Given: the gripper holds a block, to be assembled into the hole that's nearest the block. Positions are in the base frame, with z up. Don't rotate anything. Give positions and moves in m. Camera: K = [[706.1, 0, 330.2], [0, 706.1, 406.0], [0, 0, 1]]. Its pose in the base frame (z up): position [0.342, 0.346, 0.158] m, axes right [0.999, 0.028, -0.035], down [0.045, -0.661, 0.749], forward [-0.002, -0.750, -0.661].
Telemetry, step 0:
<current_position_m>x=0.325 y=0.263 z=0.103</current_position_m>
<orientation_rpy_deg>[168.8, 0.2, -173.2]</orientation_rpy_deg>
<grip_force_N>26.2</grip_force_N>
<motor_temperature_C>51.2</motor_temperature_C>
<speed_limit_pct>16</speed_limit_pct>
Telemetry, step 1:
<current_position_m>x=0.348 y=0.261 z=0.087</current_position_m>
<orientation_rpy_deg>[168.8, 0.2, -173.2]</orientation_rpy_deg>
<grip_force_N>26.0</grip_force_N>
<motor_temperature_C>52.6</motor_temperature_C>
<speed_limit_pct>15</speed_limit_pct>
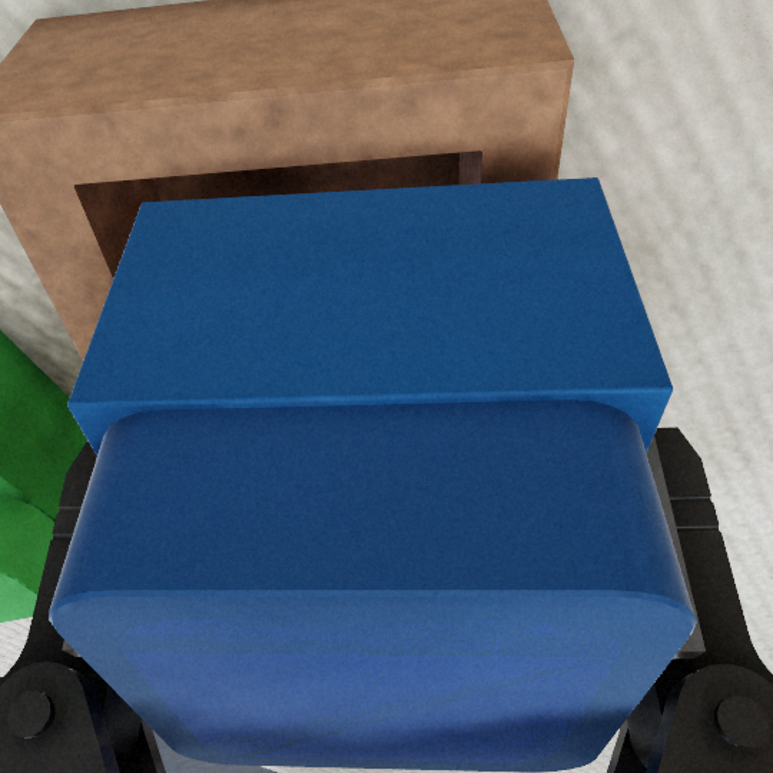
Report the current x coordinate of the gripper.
0.348 m

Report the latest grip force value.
26.0 N

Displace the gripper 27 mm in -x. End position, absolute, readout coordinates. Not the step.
x=0.321 y=0.261 z=0.087
